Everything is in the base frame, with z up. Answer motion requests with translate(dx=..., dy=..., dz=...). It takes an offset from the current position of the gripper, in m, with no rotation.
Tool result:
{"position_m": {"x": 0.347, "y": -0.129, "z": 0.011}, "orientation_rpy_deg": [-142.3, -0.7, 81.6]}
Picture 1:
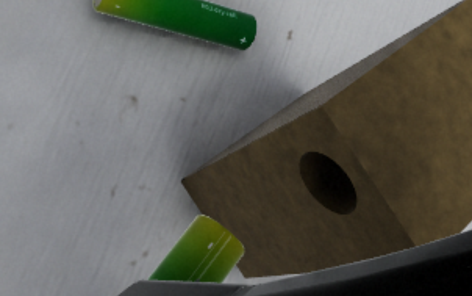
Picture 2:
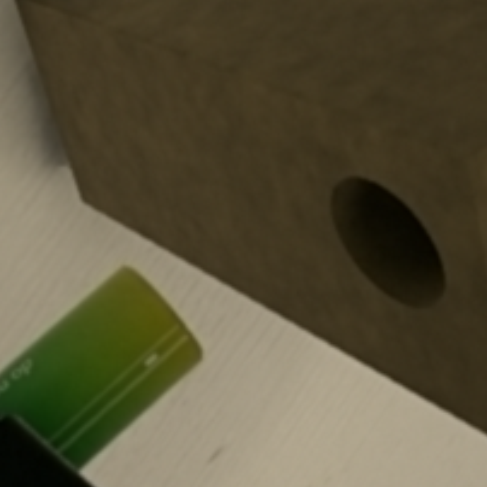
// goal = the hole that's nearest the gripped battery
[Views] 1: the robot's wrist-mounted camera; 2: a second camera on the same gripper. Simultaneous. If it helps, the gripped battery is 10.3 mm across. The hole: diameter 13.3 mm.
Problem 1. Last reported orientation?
[-142.3, -0.7, 81.6]
